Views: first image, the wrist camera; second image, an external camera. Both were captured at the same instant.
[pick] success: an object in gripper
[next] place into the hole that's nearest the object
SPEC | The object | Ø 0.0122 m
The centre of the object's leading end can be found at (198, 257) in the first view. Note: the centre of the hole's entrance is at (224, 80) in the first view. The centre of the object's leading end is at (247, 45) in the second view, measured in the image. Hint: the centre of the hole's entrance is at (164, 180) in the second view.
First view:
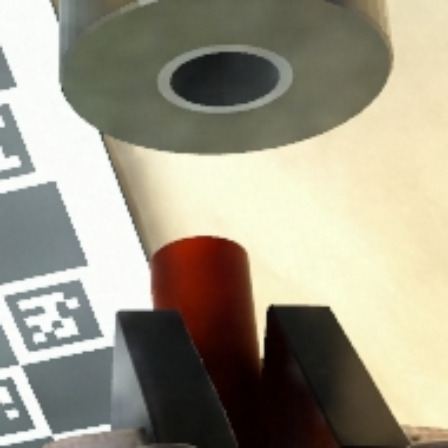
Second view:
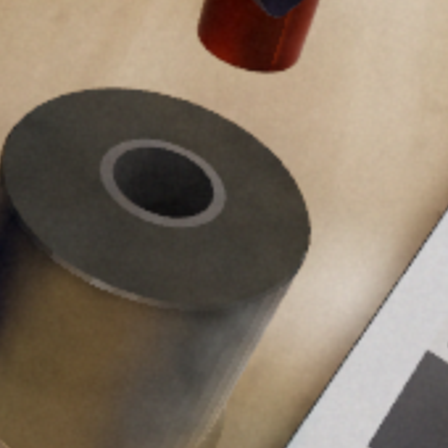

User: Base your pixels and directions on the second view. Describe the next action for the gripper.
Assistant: Tilt the object's rear end 4° right, pivoting on its leading end. Shift the object 3.6 mm left and 2.6 mm farther from the camera. Then push it straight in.
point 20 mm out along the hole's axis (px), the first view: (233, 220)
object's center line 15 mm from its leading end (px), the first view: (209, 370)
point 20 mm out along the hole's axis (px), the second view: (209, 57)
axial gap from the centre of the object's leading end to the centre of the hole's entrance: 24.7 mm
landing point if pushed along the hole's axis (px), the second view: (185, 201)
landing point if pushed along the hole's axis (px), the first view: (190, 82)
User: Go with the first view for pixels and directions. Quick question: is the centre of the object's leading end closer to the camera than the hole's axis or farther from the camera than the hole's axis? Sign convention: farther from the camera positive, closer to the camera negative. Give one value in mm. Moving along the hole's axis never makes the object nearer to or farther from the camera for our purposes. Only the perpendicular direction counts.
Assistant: +0.1
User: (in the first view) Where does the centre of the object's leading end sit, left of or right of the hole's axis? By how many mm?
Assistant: left, 4.5 mm
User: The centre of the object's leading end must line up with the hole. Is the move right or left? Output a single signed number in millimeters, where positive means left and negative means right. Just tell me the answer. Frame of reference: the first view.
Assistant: -4.5
